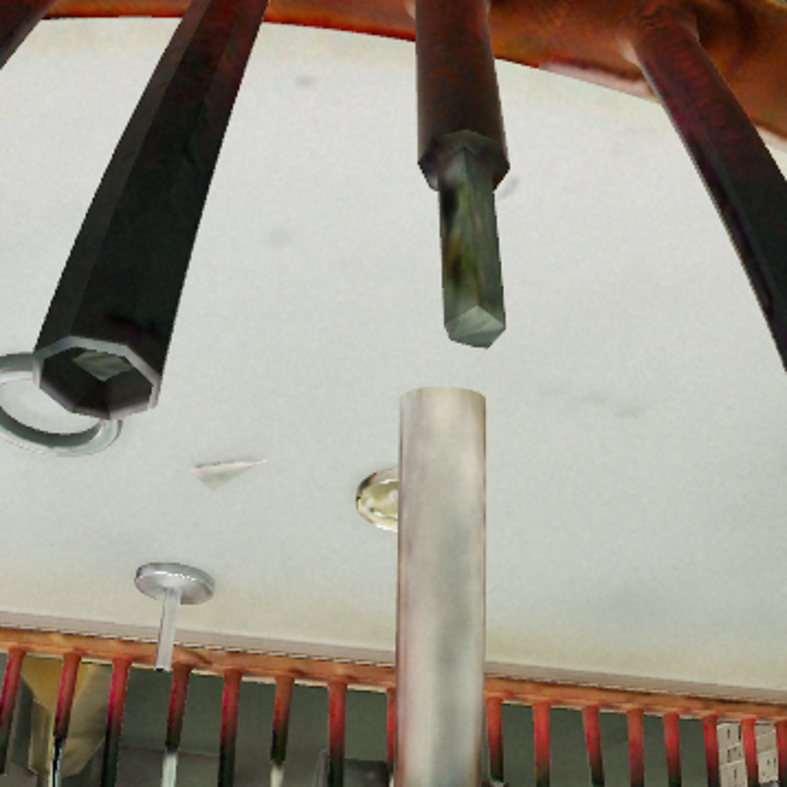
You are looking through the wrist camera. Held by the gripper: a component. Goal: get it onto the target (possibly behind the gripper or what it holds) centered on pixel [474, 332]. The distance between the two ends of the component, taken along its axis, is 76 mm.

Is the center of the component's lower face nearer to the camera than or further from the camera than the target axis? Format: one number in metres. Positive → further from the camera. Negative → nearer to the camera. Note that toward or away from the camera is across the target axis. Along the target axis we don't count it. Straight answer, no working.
+0.0065
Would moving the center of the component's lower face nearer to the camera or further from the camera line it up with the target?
Nearer
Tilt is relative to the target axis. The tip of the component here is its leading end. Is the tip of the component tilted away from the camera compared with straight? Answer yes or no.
no
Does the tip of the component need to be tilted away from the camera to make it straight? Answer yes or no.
yes
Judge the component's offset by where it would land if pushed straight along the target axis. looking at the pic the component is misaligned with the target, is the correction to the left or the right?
to the right
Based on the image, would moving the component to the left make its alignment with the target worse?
Yes
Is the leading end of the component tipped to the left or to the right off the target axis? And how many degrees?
0°
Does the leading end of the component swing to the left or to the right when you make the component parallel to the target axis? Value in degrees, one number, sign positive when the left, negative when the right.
0
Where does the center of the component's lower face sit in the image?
(442, 399)
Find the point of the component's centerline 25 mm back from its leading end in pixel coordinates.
(441, 573)
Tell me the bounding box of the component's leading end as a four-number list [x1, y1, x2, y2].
[399, 386, 485, 411]
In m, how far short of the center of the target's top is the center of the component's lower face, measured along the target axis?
0.0075 m
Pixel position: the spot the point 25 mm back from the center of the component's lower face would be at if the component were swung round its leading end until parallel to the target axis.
(438, 556)
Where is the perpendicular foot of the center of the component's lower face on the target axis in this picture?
(475, 372)
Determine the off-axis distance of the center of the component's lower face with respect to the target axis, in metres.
0.0079 m
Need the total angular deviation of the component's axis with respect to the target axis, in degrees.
20°
